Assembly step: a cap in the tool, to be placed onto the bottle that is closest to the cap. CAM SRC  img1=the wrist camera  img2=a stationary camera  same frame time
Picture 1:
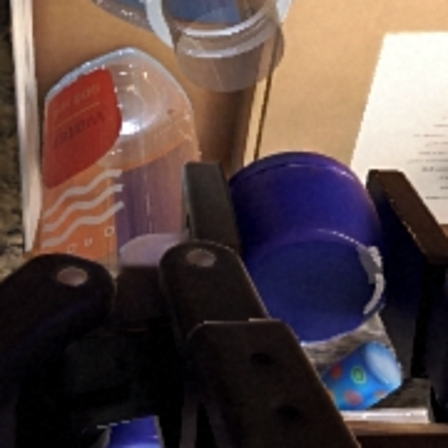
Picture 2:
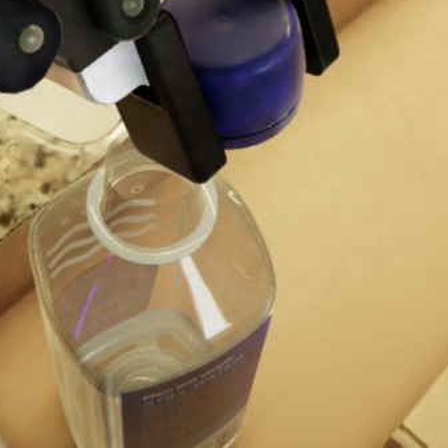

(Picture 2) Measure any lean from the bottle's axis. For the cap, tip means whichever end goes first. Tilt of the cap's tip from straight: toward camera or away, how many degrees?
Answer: Toward, 3°
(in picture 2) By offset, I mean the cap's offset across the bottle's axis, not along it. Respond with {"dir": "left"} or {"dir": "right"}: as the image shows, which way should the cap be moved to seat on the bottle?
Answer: {"dir": "left"}
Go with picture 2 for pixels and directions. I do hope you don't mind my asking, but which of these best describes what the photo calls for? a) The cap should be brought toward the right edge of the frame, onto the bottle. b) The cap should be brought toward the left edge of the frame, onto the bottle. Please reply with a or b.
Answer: b
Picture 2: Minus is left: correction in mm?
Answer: -16.0 mm
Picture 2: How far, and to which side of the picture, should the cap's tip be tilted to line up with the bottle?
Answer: 9° to the left
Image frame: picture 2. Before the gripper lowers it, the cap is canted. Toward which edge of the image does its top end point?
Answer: Left
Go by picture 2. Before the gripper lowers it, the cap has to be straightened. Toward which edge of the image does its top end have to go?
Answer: Right
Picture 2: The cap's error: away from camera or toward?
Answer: Toward the camera.
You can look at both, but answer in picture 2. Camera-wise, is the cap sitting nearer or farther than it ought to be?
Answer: nearer
